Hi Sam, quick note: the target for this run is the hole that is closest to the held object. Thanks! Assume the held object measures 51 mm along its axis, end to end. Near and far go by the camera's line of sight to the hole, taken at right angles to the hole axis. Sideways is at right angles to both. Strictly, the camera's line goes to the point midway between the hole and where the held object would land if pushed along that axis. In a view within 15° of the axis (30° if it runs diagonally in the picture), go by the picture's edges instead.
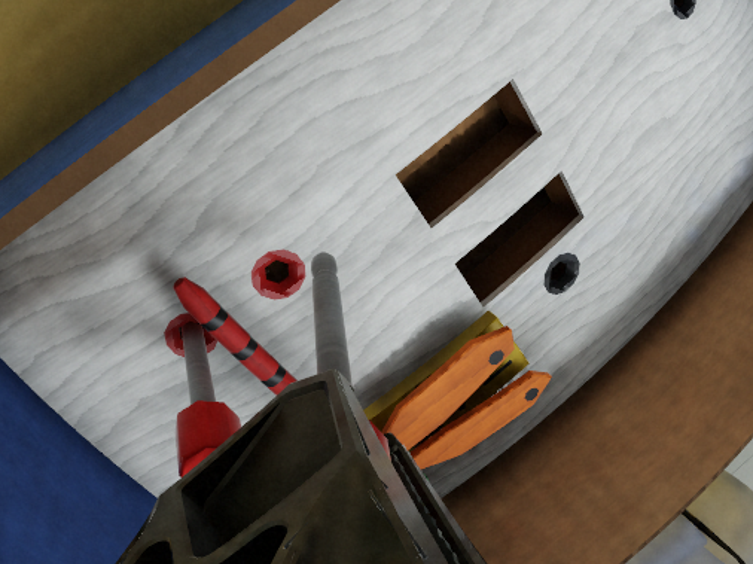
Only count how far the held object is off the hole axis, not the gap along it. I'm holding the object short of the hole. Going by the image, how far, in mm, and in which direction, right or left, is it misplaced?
8 mm, right
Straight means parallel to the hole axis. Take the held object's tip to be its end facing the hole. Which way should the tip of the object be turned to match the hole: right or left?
Left
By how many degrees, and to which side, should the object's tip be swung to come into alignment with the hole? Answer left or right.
14.5 degrees, left
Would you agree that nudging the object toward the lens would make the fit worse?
Yes
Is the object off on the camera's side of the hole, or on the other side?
the camera's side
